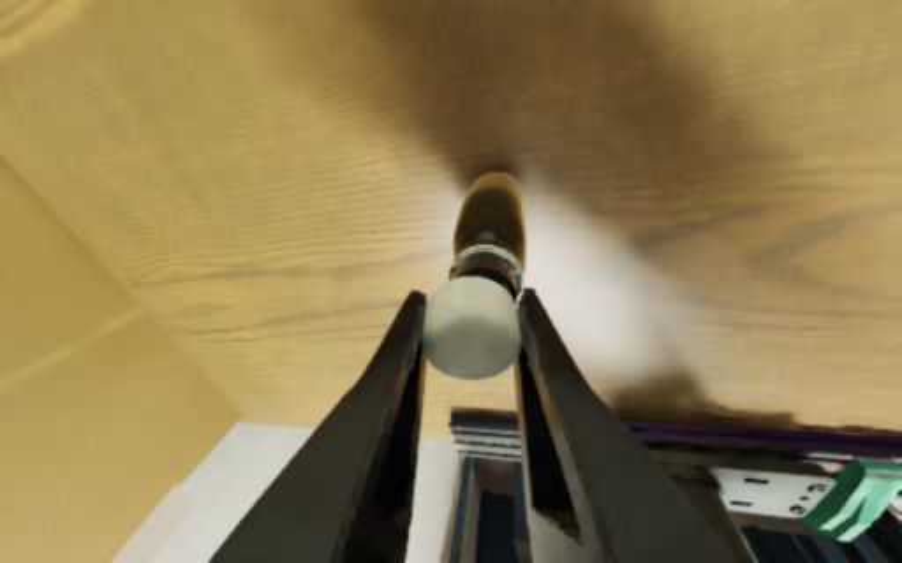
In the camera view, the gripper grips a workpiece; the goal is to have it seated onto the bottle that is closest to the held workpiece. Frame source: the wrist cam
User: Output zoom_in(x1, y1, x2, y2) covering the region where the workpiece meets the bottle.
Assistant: zoom_in(390, 240, 570, 420)
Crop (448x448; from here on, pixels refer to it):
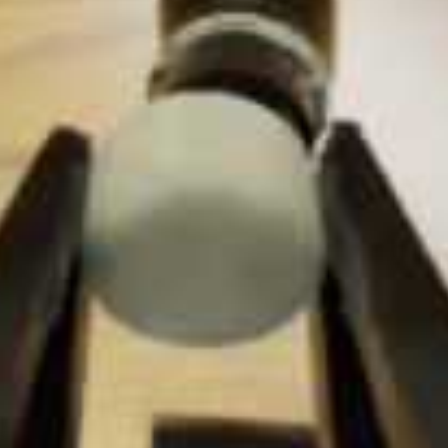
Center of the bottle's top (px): (228, 146)
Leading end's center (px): (200, 184)
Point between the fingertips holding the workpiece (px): (199, 145)
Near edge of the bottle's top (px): (243, 73)
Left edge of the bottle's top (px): (145, 129)
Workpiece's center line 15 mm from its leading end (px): (201, 266)
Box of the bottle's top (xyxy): [145, 73, 314, 212]
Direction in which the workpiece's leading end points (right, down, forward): [0.05, -0.54, 0.84]
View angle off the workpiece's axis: 39 degrees
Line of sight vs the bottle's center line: 35 degrees
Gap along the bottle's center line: 9 mm
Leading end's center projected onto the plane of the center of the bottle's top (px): (208, 147)
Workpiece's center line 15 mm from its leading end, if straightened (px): (182, 264)

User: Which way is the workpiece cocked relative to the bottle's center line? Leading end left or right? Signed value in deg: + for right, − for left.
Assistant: -8

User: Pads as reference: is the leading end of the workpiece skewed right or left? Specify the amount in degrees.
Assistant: 0 degrees
